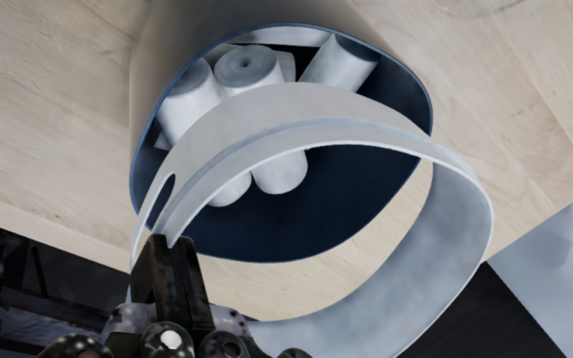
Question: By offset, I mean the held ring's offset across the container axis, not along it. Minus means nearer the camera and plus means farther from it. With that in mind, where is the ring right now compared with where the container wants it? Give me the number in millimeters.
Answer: +6 mm
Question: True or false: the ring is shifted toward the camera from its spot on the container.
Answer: False
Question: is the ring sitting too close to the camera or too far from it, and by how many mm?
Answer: too far from the camera, 6 mm
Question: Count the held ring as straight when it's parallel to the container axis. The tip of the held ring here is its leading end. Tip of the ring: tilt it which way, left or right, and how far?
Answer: 4.1° to the right
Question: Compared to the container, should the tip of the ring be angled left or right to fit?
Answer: Right.
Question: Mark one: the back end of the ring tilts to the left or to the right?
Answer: right
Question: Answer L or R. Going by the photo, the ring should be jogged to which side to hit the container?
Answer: R
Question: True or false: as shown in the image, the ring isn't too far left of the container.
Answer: False
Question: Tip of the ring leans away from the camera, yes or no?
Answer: Yes
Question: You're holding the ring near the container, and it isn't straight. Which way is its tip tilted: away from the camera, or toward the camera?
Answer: away
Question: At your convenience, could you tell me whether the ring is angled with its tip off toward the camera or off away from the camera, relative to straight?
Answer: Away
